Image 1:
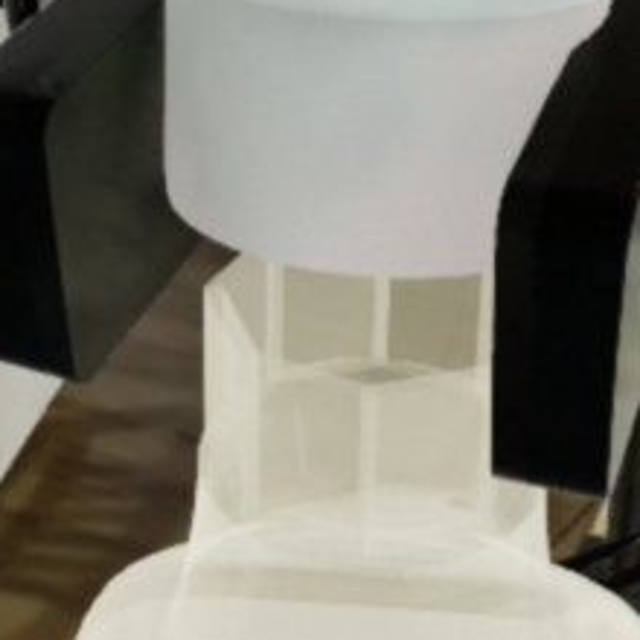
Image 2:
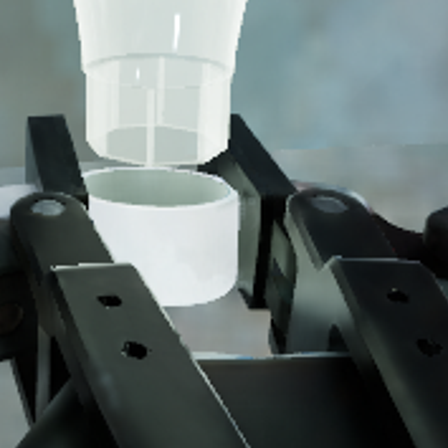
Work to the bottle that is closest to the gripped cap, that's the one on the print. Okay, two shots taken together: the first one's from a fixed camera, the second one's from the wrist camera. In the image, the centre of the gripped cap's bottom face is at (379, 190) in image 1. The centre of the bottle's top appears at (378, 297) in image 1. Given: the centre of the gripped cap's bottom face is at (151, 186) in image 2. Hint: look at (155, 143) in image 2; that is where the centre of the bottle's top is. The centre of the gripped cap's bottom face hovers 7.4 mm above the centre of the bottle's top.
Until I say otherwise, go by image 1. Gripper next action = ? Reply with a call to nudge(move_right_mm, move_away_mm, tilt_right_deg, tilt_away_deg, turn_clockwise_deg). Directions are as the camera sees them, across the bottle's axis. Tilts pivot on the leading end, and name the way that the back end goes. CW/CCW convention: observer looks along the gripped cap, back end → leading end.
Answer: nudge(0.1, -2.3, -1, -7, 0)
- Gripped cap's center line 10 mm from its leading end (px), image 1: (387, 55)
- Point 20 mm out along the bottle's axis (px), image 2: (152, 245)
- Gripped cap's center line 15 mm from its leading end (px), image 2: (150, 266)
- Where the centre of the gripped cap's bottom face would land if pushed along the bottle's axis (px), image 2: (152, 147)
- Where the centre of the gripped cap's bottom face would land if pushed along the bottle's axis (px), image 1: (376, 280)

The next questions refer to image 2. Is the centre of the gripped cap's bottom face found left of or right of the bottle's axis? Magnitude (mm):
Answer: 0 mm

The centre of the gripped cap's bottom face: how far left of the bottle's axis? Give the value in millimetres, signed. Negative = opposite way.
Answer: 0
